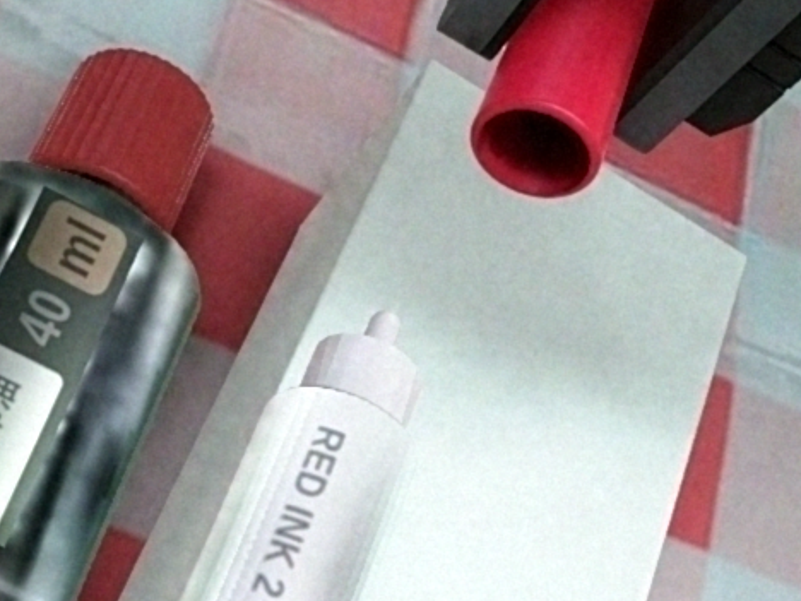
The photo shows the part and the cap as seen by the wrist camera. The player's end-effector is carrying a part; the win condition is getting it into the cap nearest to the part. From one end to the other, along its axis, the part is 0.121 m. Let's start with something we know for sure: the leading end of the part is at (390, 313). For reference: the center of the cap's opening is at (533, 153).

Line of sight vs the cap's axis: 47°
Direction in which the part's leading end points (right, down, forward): [0.33, -0.79, 0.51]
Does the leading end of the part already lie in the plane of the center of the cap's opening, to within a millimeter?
No
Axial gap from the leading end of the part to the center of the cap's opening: 27 mm
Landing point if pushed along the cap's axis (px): (471, 115)
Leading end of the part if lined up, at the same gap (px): (457, 353)
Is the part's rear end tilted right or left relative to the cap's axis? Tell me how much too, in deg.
0°
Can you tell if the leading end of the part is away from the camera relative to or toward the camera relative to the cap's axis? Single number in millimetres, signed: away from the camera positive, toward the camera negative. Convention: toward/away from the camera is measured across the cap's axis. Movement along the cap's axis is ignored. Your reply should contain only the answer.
-2
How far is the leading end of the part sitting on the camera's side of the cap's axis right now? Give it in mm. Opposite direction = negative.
2
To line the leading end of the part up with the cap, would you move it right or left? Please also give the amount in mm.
Right, 7 mm
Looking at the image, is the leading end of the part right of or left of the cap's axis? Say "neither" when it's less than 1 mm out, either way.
Left
